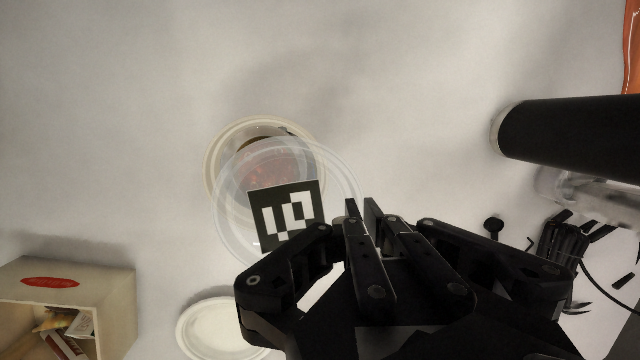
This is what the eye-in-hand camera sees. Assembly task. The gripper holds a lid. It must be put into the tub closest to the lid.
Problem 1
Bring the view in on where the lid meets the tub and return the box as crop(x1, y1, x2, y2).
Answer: crop(120, 70, 400, 350)
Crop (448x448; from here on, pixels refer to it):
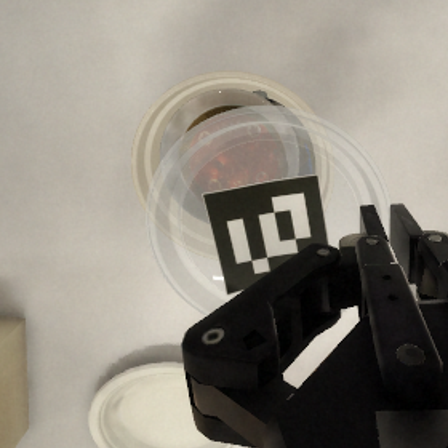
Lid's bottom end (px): [272, 225]
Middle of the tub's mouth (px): [235, 175]
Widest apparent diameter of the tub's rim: 195 px
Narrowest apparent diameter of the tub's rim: 179 px
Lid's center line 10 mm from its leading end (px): [270, 233]
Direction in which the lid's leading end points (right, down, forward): [-0.03, -0.27, 0.96]
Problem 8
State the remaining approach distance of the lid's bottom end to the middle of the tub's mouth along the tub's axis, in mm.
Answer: Can't tell exactly at this size: probably 24 to 45 mm. A closer look would help.
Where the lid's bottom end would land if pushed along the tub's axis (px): [274, 202]
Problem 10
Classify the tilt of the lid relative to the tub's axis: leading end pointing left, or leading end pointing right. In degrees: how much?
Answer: Right, 4°
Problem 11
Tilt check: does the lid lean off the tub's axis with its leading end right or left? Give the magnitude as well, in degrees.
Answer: Right, 4°
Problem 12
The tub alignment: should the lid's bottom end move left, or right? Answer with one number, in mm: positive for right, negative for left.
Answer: -26
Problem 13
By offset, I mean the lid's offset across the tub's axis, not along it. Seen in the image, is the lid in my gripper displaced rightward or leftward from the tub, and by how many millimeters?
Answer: Rightward, 26 mm
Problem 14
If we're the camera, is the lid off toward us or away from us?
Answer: away from us
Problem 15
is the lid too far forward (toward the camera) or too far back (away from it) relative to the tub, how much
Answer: too far back, 10 mm
